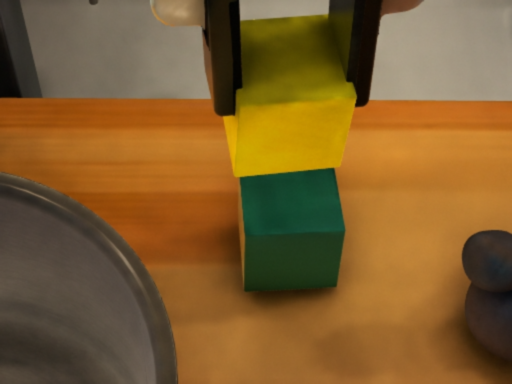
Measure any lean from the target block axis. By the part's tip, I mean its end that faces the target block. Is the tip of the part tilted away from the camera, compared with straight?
Yes
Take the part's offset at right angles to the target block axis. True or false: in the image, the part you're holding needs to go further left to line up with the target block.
False
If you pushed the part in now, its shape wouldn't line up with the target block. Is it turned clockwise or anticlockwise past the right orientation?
It's turned anticlockwise past it.
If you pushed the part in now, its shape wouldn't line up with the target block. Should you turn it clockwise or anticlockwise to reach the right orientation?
Turn it clockwise.
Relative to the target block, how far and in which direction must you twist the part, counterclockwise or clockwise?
Twist it 5° clockwise.
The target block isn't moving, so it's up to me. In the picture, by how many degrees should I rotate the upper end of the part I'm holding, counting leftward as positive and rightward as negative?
3°
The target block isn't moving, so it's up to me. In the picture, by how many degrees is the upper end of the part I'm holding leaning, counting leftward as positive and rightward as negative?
-3°
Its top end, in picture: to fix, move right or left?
left
